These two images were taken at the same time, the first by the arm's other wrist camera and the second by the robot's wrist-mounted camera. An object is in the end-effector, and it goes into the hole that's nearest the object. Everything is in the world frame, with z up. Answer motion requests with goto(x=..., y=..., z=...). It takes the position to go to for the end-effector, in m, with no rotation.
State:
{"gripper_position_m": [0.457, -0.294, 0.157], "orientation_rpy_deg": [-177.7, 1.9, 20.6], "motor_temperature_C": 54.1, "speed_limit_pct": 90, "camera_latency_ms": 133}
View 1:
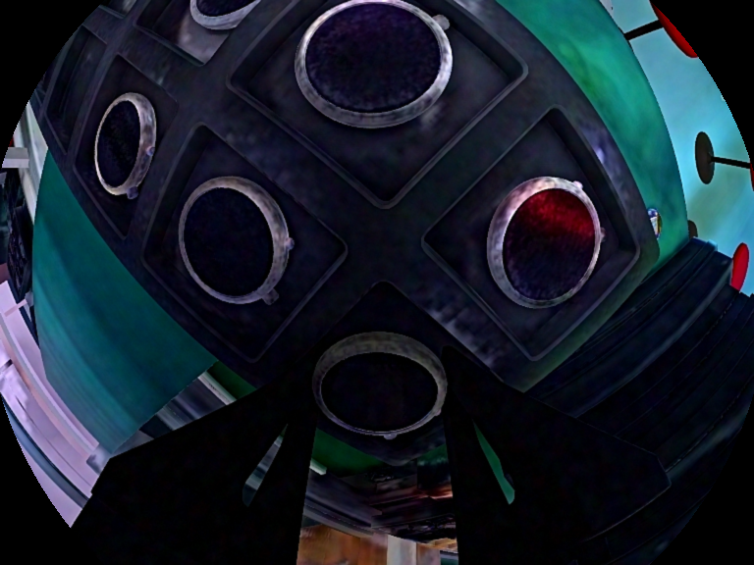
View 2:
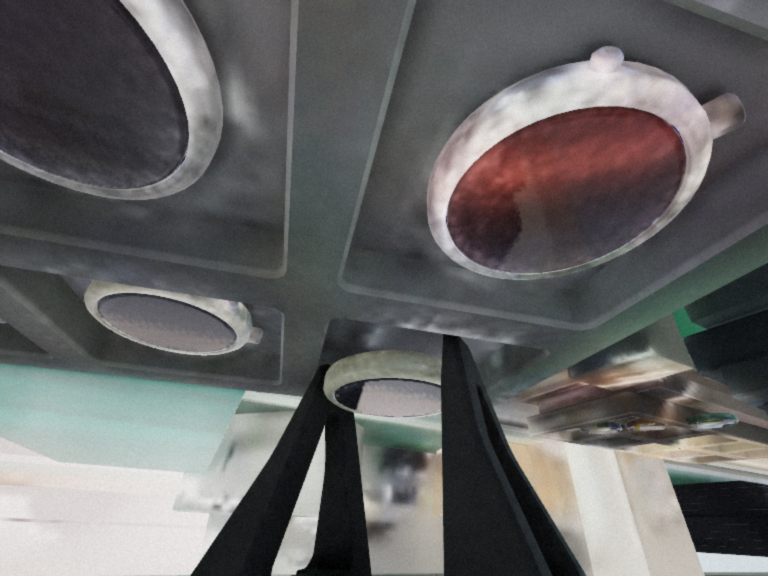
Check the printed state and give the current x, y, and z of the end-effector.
[0.457, -0.294, 0.157]
